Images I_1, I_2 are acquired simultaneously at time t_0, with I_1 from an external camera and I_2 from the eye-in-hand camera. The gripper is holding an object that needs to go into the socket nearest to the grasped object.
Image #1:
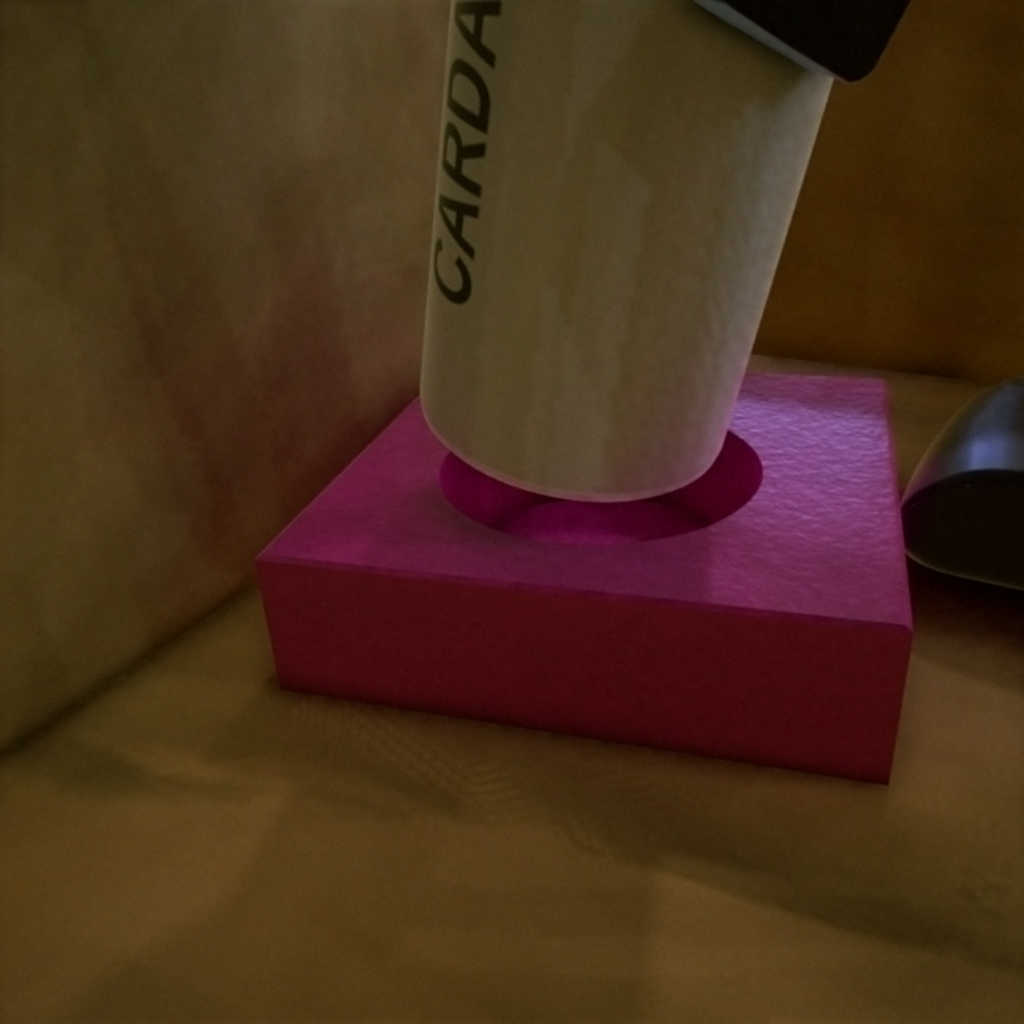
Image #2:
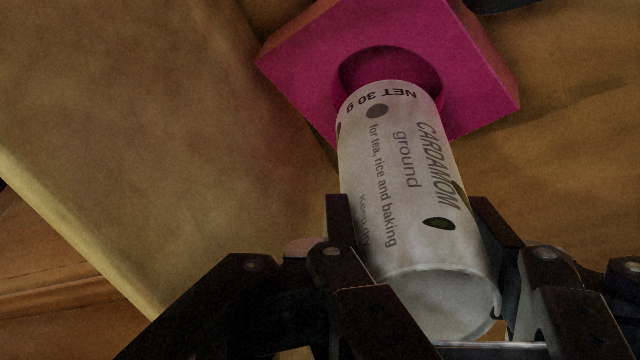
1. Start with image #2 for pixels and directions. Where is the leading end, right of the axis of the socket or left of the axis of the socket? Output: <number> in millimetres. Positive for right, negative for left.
2.2
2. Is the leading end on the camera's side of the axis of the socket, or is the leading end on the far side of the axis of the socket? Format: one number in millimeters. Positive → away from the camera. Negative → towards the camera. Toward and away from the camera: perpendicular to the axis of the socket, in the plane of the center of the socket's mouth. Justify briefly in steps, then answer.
Image #2: leading end at (386, 122), socket at (386, 96)
Image #1: leading end at (570, 415), socket at (598, 465)
Let g be the gap along the axis, d the offset away from image #2's camera, and s the offset to the right in image #2
s ≈ 2.2 mm
In image #2 it looks 10.0 mm out along the axis: 0.57 g + 0.82 d - 0.01 s = 10.0
In image #1 it looks 6.5 mm out along the axis: 0.9 g - 0.23 d - 0.36 s = 6.5
Solving: g = 9.5 mm, d = 5.6 mm
Answer: 5.6
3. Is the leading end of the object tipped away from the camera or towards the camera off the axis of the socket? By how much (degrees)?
5° away
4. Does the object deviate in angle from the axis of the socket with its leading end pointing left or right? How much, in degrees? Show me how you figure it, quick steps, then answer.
Leading end at (386, 122)
50 mm back along its center line: (404, 211)
If it were straight, that would be at (367, 216)
The difference has a component of 35.3 px right
At about 3.14 px/mm, that's 35.3 / 3.14 = 11.2 mm
Its rear end leans asin(11.2 / 50) = 13° that way, so its leading end points left
Answer: 13° left
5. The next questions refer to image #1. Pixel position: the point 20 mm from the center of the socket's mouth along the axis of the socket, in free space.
(596, 325)
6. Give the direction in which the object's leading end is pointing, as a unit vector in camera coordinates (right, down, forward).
[-0.13, 0.79, 0.60]
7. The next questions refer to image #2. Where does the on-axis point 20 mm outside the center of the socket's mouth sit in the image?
(379, 127)
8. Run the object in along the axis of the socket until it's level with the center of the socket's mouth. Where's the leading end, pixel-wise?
(389, 108)
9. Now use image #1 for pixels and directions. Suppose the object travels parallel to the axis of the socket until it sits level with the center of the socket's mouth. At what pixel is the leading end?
(572, 481)
